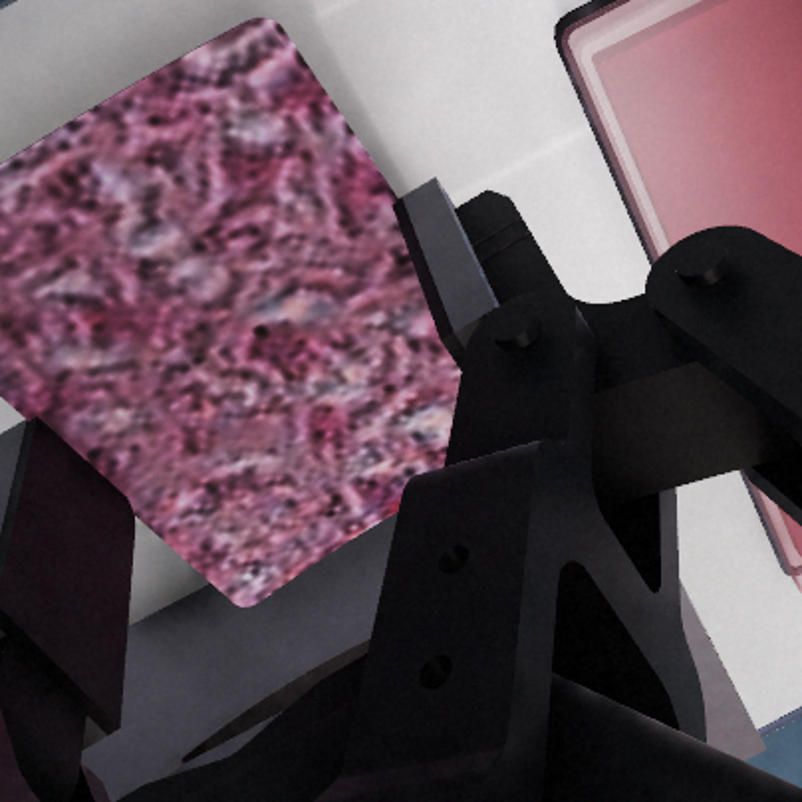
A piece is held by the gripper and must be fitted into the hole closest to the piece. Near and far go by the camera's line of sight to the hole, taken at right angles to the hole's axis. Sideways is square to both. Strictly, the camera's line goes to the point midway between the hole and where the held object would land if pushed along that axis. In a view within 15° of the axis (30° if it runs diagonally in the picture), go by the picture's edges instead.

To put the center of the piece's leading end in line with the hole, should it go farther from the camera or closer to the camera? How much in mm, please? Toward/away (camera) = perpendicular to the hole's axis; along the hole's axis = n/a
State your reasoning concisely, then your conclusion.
Leading end at (398, 517), hole at (346, 663)
Gap along the axis ≈ 15.6 mm
Pushed straight in, it lands at (440, 580)
Its miss has a component of 2.1 px farther from the camera
Scale that way ≈ 4.73 px/mm
Offset = 2.1 / 4.73 = 0.4 mm
Final answer: Closer, 0.4 mm

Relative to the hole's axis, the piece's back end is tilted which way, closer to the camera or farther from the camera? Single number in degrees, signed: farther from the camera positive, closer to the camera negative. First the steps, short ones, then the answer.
If it were straight, the piece would be seen about 48° from end-on
It's seen about 42° from end-on
Its back end leans 48 - 42 = 6° closer to the camera, so its leading end points farther from the camera
Final answer: -6

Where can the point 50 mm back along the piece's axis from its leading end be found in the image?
(224, 318)

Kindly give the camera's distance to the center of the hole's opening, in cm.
20.4 cm

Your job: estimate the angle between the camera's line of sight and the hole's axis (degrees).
45°

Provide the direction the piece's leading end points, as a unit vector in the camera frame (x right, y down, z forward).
[0.43, 0.71, 0.56]

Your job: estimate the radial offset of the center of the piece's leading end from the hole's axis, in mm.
18.9 mm
